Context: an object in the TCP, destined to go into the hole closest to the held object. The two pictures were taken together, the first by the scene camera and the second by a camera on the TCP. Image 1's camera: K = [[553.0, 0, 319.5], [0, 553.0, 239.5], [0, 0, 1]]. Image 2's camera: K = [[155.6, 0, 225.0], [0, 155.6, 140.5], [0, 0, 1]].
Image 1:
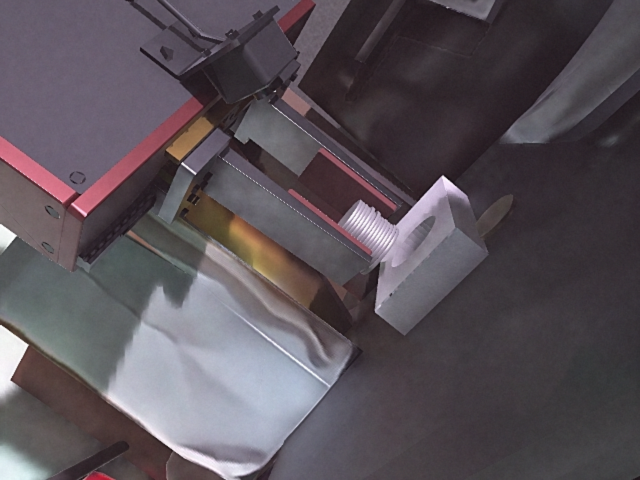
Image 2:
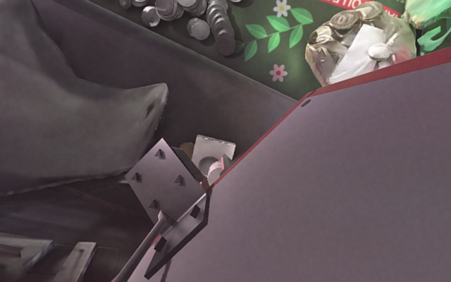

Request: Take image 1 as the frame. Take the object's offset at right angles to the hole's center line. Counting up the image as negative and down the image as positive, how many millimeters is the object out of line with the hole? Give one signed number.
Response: +12.3 mm

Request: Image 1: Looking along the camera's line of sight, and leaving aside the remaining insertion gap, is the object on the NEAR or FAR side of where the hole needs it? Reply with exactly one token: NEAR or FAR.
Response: FAR

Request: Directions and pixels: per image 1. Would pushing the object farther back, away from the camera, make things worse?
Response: Yes

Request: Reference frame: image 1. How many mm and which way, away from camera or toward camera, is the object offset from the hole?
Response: 3.0 mm away from the camera.
